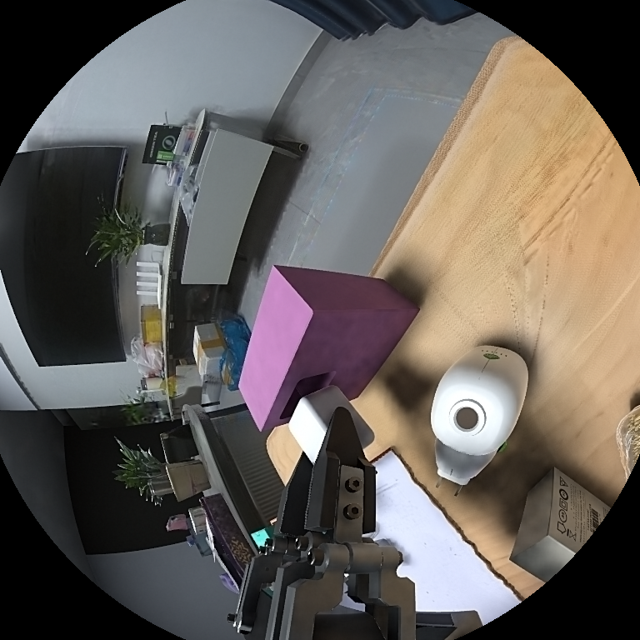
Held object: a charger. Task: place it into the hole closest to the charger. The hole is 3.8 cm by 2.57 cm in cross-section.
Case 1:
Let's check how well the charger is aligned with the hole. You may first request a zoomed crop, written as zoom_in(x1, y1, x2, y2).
zoom_in(250, 340, 350, 440)
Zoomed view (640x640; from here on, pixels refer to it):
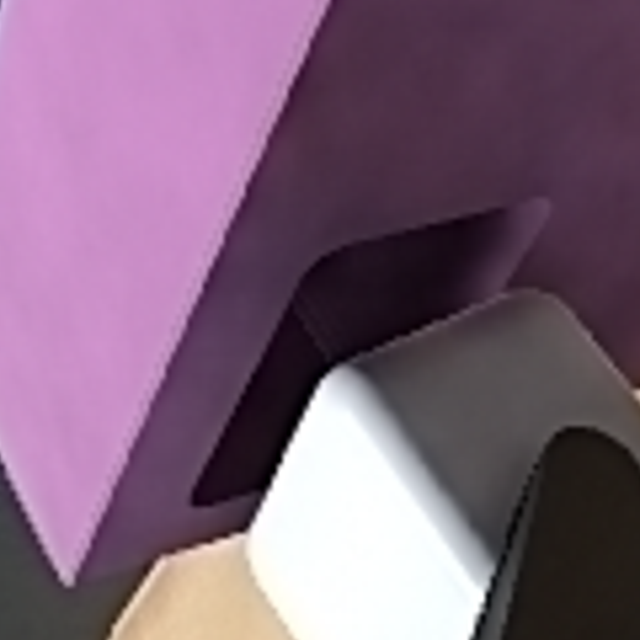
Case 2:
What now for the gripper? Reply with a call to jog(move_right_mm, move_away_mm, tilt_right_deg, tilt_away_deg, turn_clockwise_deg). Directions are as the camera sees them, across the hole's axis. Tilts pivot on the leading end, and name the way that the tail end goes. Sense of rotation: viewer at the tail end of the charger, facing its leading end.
jog(1.5, -1.8, -1, -4, 8)
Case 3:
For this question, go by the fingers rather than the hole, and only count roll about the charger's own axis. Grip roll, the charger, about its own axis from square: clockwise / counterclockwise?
Counterclockwise
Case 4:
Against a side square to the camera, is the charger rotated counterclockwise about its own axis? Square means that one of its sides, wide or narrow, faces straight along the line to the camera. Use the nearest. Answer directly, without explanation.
No
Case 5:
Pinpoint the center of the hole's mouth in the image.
[364, 363]
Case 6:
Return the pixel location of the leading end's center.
[374, 410]
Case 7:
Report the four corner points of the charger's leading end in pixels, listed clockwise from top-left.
[314, 359], [531, 267], [420, 449], [233, 535]
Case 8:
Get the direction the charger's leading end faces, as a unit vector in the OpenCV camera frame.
[-0.56, -0.64, 0.53]
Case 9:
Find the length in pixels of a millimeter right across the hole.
11.6
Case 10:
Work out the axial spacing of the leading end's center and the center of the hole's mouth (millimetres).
3.5
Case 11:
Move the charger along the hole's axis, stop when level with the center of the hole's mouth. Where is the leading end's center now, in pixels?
[354, 379]
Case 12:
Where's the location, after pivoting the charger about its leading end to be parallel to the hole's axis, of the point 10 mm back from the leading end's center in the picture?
[436, 502]
